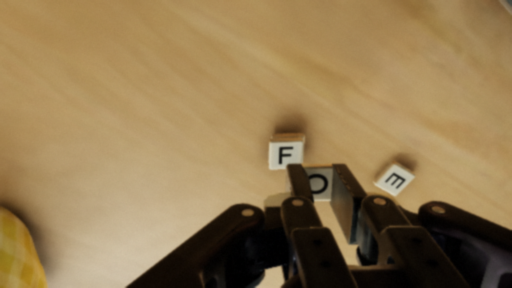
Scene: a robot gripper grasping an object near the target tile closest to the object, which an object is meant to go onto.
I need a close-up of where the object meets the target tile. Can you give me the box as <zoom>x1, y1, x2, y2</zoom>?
<zoom>220, 90, 360, 230</zoom>
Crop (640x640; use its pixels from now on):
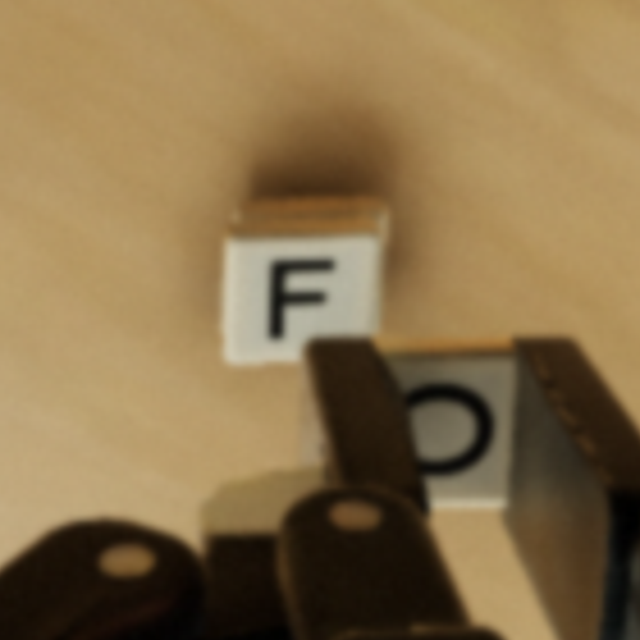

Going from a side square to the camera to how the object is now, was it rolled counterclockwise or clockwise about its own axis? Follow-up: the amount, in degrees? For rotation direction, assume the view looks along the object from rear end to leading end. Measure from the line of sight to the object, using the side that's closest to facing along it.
Clockwise, 24.1°

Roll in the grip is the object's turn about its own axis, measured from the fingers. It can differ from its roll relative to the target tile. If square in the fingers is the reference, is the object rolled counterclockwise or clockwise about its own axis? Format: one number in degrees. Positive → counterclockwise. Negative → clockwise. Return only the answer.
-0.4

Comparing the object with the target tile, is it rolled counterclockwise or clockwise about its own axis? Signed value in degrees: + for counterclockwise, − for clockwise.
-0.4

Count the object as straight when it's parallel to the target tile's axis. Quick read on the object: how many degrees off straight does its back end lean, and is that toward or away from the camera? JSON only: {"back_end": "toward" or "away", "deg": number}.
{"back_end": "toward", "deg": 10.8}

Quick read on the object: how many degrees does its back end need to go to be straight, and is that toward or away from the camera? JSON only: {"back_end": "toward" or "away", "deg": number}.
{"back_end": "away", "deg": 10.8}
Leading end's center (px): (431, 414)
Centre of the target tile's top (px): (302, 299)
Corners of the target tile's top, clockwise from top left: (227, 234), (385, 228), (374, 361), (223, 367)
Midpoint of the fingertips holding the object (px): (432, 419)
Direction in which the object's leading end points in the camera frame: [-0.02, -0.33, 0.94]
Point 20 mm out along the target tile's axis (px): (331, 394)
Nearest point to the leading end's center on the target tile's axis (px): (339, 421)
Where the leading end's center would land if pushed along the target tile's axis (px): (384, 293)
